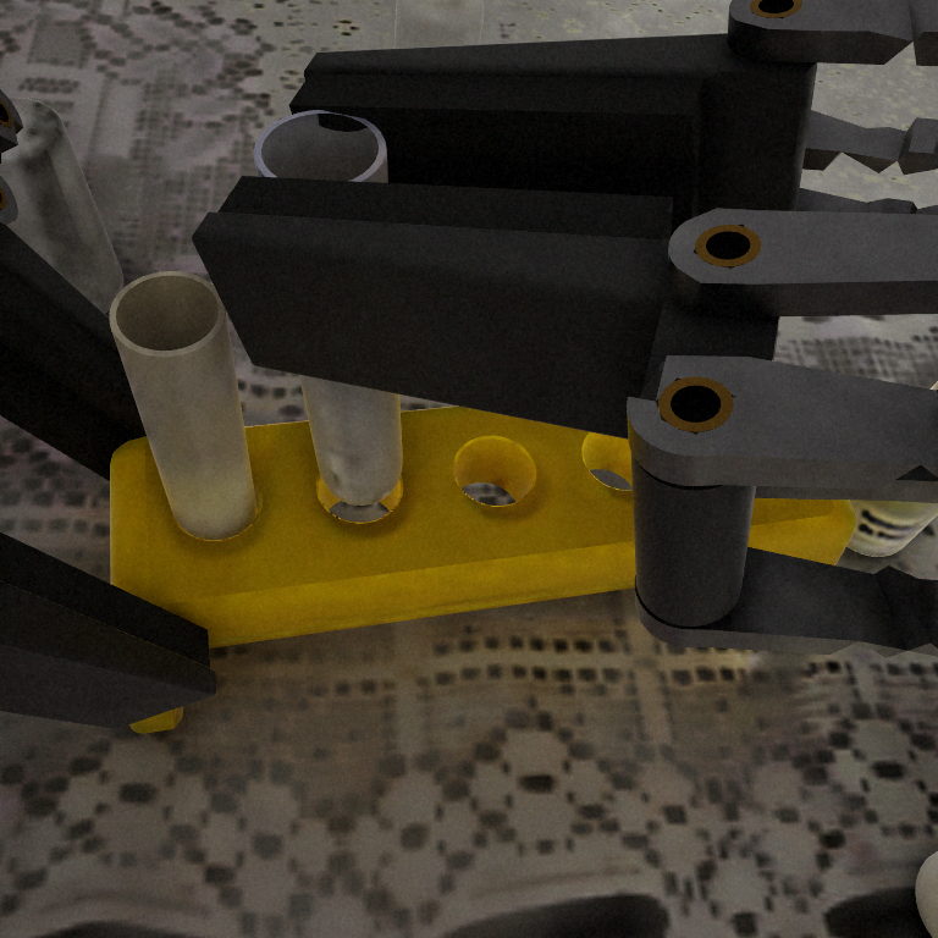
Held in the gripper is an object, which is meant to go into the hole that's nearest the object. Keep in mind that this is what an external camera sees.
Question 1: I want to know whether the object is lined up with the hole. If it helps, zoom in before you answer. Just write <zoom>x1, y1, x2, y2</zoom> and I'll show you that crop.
<zoom>230, 330, 450, 550</zoom>
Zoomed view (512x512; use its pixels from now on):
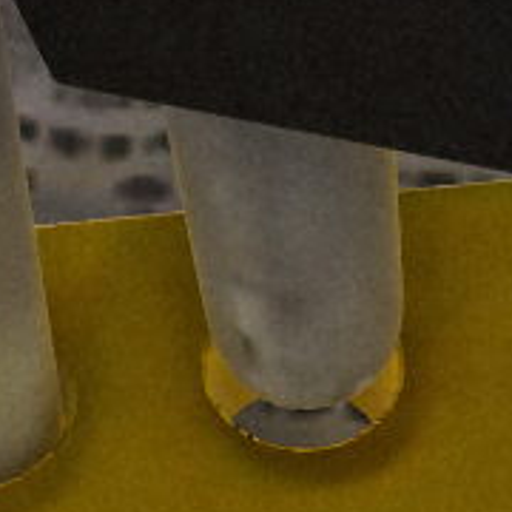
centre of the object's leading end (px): (310, 352)
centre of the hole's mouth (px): (303, 362)
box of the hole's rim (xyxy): [207, 283, 399, 445]
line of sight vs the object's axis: 34°
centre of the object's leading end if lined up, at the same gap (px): (304, 353)
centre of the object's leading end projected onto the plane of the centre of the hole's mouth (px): (310, 361)
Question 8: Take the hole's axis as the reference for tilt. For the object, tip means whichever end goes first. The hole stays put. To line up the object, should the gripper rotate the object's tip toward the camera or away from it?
Rotate the tip 2° away from the camera.
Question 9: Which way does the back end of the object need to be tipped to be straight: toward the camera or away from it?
The back end needs to be tipped toward the camera.
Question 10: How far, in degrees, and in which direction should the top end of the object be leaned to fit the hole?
5° to the right
